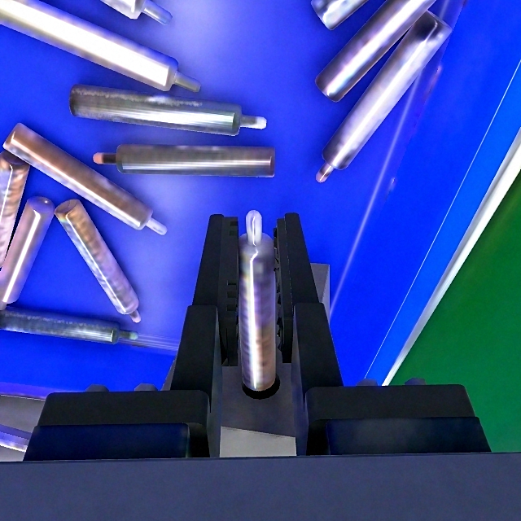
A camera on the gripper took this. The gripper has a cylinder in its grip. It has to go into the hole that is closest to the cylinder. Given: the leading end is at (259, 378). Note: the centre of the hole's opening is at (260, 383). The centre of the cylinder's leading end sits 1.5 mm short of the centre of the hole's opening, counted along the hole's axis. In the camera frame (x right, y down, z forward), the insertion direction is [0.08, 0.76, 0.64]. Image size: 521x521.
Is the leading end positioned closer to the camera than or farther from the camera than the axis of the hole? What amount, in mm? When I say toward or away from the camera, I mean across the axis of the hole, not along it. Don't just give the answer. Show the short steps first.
Leading end at (259, 378), hole at (260, 383)
Gap along the axis ≈ 1.5 mm
Pushed straight in, it lands at (259, 381)
Its miss has a component of 1.6 px farther from the camera
Scale that way ≈ 2.47 px/mm
Offset = 1.6 / 2.47 = 0.6 mm
=> Farther, 0.6 mm
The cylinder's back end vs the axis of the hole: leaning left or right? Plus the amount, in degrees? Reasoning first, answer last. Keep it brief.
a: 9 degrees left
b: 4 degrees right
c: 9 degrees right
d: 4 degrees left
Leading end at (259, 378)
50 mm back along its center line: (254, 259)
If it were straight, that would be at (243, 261)
The difference has a component of 11.6 px right
At about 3.73 px/mm, that's 11.6 / 3.73 = 3.1 mm
Its back end leans asin(3.1 / 50) = 4° that way, so its leading end points left
=> b
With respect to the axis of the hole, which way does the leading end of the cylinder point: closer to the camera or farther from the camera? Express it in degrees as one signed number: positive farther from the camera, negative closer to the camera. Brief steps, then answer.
If it were straight, the cylinder would be seen about 38° from end-on
It's seen about 39° from end-on
Its back end leans 39 - 38 = 1° farther from the camera, so its leading end points closer to the camera
=> -1
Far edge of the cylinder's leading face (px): (257, 365)
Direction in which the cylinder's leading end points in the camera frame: [0.02, 0.78, 0.63]
